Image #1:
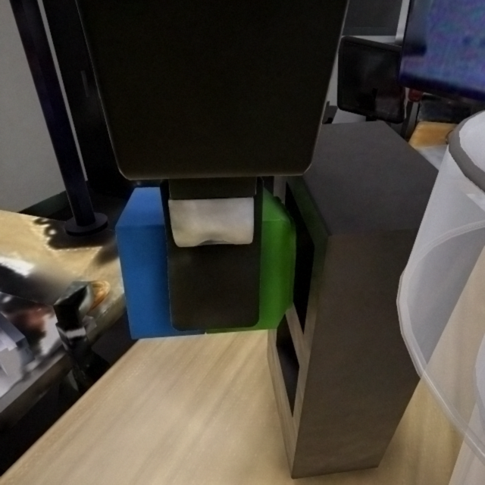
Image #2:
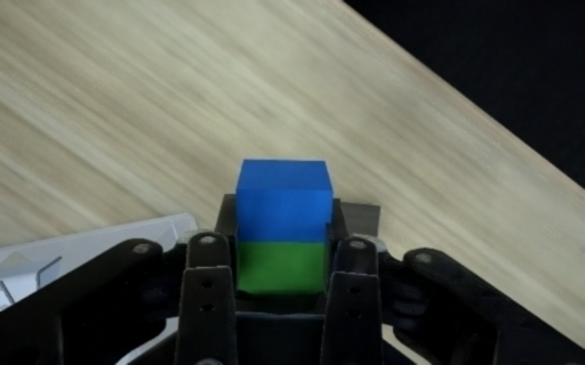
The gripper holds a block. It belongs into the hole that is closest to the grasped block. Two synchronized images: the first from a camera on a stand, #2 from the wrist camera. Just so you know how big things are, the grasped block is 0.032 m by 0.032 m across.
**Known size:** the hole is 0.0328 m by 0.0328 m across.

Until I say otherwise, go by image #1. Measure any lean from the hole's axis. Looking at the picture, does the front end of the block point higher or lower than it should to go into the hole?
lower
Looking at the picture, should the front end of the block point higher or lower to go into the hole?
higher
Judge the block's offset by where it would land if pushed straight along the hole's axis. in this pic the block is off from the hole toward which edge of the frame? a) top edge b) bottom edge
a
